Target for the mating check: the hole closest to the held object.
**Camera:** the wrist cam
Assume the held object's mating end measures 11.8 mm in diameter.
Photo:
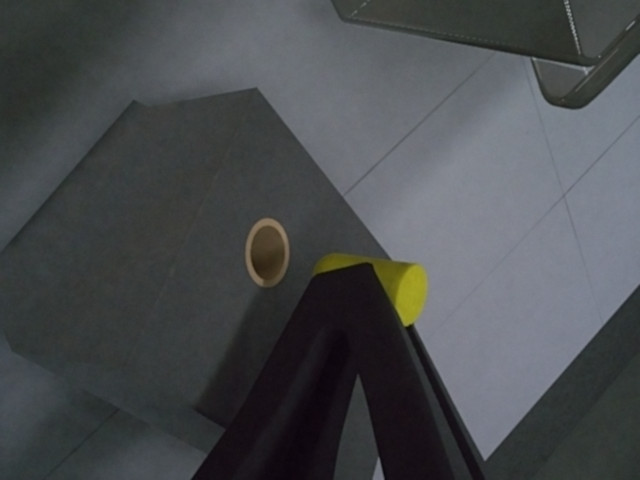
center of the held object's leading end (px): [317, 272]
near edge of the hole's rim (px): [250, 252]
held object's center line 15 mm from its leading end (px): [373, 286]
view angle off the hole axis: 51°
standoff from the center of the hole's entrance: 15.1 mm
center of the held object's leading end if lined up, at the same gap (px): [319, 253]
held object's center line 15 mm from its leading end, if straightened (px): [375, 273]
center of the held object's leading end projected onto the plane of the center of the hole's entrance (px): [265, 271]
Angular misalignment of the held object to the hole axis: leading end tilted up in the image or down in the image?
up
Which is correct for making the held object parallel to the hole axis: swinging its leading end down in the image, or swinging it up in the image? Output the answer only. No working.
down
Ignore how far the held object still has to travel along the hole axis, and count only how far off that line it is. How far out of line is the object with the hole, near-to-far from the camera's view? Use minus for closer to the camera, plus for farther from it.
-0.8 mm
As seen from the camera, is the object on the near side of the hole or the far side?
near
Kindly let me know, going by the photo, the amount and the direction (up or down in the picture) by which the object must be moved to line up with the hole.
Up, 4.4 mm
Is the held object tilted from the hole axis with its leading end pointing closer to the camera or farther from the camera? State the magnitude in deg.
1° farther
